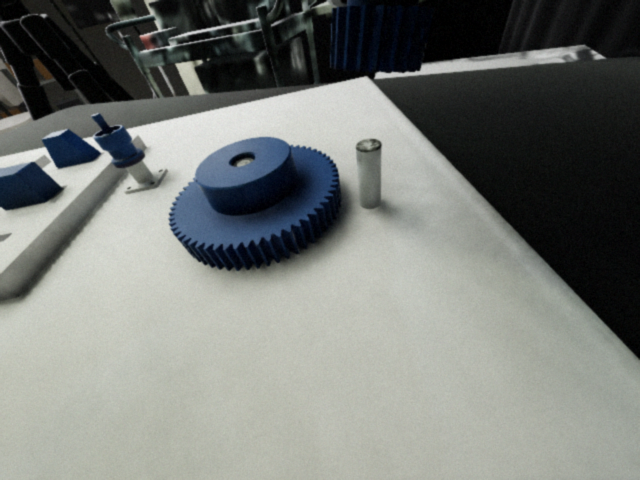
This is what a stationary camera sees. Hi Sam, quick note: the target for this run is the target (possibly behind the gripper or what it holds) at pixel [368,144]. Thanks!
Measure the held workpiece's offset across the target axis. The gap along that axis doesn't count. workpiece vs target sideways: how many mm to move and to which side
1.9 mm, left

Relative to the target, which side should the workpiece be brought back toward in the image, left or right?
Left

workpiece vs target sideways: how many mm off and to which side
1.9 mm, right

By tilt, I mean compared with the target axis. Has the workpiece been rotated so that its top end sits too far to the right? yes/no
yes

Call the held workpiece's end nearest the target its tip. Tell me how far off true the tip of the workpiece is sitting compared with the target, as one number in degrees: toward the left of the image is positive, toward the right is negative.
9°

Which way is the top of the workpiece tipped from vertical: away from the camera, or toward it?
away

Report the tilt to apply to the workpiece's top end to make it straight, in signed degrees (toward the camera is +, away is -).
+8°

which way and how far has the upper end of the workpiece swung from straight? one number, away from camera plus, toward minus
+8°
